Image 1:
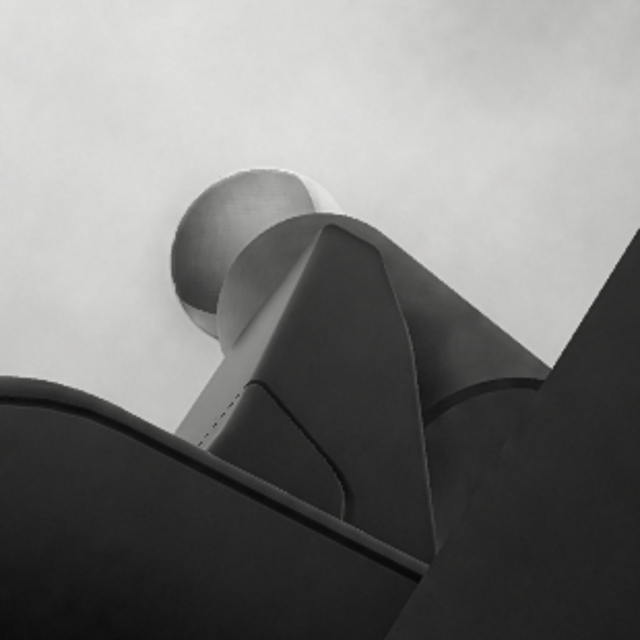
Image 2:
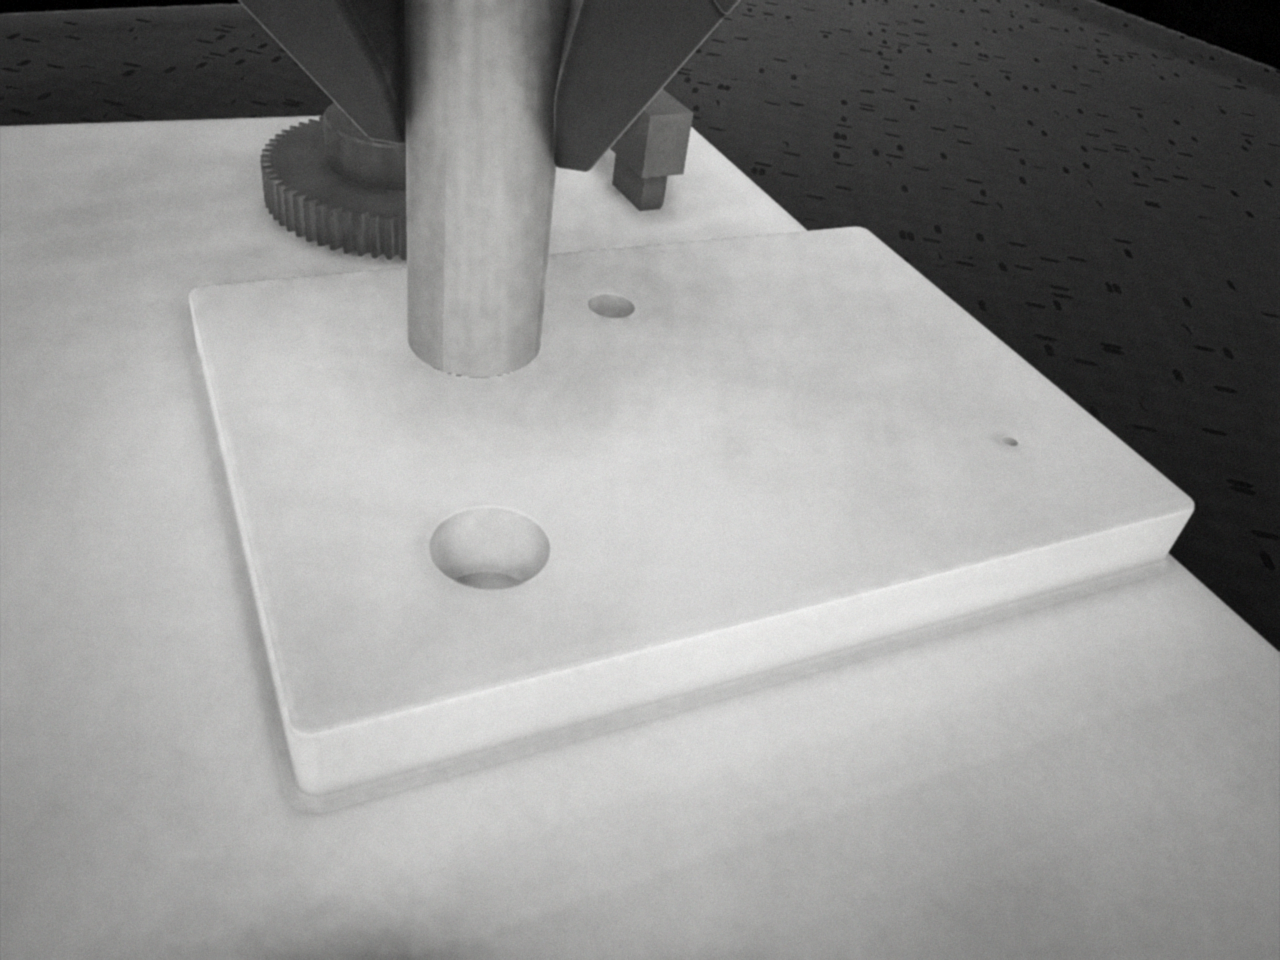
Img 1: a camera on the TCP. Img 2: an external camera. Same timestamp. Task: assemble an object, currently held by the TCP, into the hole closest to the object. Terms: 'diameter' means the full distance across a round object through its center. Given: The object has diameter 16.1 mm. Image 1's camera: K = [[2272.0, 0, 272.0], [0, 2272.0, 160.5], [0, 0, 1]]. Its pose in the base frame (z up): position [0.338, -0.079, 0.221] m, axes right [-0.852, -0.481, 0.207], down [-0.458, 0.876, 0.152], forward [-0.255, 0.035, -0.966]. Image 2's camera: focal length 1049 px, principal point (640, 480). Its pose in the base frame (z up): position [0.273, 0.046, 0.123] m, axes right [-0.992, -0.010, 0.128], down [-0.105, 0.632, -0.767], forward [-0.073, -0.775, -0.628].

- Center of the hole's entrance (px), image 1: (261, 259)
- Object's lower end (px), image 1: (317, 313)
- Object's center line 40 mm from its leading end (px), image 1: (464, 468)
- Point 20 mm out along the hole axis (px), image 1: (310, 305)
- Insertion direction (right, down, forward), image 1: [-0.21, -0.15, 0.97]
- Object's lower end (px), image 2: (474, 342)
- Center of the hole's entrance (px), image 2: (490, 545)
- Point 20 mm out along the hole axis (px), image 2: (496, 433)
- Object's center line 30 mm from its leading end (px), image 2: (484, 100)
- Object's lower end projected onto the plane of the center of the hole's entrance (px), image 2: (468, 538)
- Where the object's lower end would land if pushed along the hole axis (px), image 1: (235, 235)
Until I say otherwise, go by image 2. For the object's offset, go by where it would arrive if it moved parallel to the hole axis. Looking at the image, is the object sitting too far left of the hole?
Yes
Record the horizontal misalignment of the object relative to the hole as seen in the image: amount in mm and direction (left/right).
3.2 mm left
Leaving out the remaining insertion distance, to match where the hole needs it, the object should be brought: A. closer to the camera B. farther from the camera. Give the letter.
A
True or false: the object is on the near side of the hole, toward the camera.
False
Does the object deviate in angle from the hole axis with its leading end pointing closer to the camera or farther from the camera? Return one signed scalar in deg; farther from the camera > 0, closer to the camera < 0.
1
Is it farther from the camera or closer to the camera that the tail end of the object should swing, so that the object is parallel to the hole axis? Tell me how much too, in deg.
Farther, 1 degree
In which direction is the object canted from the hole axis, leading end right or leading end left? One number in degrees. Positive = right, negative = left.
0
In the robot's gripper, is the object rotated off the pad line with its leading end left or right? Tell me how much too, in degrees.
Right, 1 degree
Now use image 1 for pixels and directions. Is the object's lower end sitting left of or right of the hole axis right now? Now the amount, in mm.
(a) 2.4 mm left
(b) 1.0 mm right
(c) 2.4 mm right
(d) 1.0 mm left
a
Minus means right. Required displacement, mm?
-2.4 mm
